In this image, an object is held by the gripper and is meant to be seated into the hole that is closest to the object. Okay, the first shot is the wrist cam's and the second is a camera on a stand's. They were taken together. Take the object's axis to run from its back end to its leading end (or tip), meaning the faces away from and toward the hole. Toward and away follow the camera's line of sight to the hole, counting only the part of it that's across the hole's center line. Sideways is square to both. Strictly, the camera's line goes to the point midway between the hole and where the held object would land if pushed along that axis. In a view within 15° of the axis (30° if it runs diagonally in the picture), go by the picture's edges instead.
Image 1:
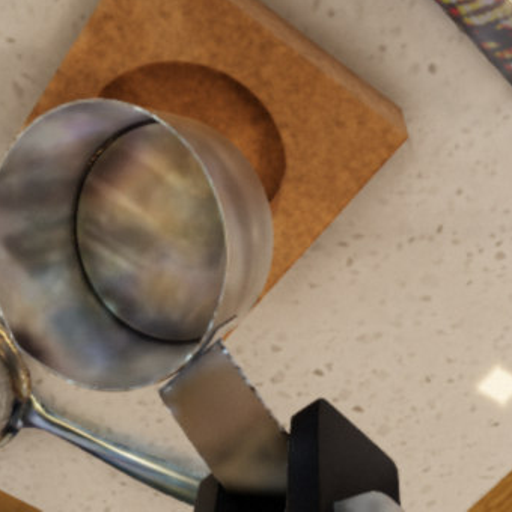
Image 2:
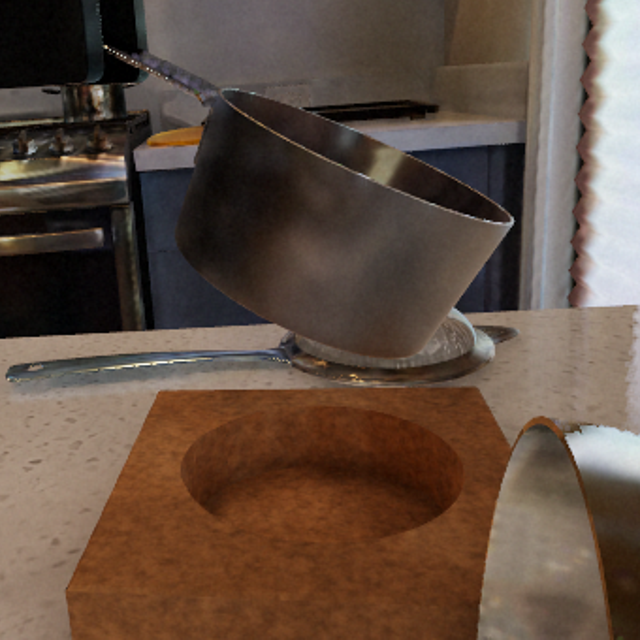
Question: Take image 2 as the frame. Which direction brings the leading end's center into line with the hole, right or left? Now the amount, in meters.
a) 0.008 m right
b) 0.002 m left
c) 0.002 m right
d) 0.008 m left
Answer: c

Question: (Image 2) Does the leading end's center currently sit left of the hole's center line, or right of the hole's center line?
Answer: Left

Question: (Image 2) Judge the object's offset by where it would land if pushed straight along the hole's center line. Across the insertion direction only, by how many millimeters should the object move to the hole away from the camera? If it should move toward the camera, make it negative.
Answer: +3 mm

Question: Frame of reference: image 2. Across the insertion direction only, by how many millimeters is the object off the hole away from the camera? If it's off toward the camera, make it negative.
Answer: -3 mm

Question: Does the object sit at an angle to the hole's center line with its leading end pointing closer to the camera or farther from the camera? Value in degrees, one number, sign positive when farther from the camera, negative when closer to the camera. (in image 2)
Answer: 4

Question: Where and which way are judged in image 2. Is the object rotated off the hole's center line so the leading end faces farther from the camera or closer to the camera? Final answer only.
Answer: Farther

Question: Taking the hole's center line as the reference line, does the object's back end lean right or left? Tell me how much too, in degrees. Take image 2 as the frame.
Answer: 27° right

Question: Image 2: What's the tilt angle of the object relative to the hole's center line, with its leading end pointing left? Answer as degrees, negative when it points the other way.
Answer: 27
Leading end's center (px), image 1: (167, 232)
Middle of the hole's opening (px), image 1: (179, 168)
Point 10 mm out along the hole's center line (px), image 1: (173, 183)
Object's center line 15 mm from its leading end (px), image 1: (130, 240)
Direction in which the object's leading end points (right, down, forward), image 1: [0.43, -0.12, 0.89]
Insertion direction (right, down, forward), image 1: [0.11, -0.46, 0.88]
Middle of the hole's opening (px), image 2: (316, 462)
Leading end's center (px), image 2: (297, 284)
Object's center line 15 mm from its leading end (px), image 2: (332, 214)
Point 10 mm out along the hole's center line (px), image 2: (315, 418)
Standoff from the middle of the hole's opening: 0.039 m
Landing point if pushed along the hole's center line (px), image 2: (304, 469)
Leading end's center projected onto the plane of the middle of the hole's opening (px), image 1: (193, 165)

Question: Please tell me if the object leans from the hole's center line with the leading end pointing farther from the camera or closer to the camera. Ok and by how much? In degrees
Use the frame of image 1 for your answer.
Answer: 11° farther

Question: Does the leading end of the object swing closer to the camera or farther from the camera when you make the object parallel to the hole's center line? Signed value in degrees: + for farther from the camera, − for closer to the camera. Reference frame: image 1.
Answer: -11
